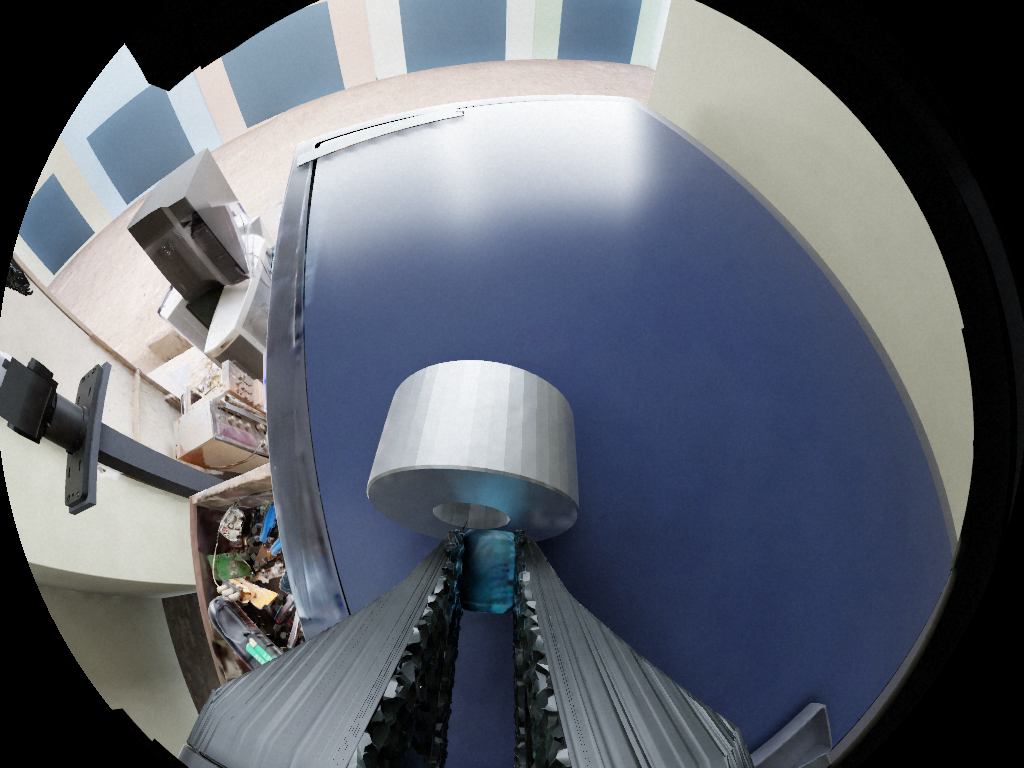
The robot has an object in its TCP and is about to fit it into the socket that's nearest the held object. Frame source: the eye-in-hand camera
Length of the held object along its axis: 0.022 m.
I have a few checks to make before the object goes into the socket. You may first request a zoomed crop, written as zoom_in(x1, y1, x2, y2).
zoom_in(390, 450, 570, 630)
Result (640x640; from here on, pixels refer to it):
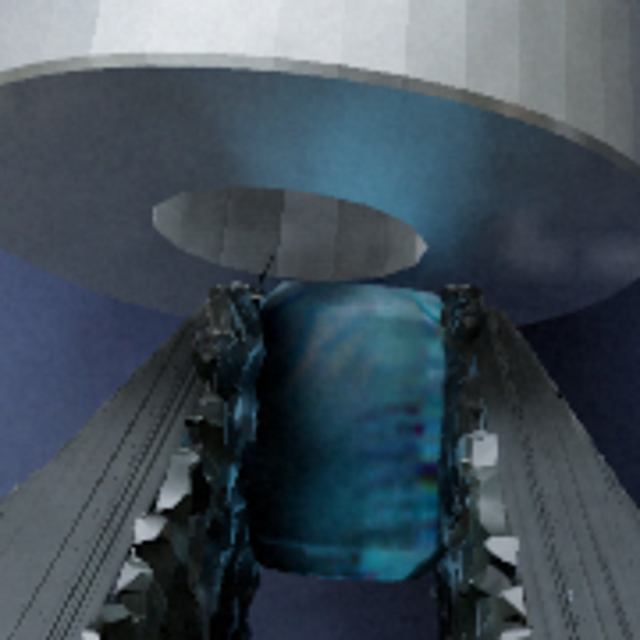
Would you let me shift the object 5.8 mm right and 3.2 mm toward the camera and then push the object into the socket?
Not yet. That move goes the wrong way. Tilt the object's rear end 11 deg toward the camera, pivoting on its leading end. Move the object 5.8 mm left and 3.2 mm toward the camera. Then push it straight in.
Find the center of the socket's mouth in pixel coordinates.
x=288, y=238
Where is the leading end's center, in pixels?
x=360, y=292
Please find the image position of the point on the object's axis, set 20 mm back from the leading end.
x=342, y=545
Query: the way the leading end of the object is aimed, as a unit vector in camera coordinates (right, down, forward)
[0.06, -0.87, 0.50]
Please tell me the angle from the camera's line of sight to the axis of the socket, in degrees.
71 deg
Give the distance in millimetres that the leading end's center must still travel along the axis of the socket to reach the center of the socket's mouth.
2.8 mm
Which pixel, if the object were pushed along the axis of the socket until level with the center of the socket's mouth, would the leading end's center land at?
x=362, y=259
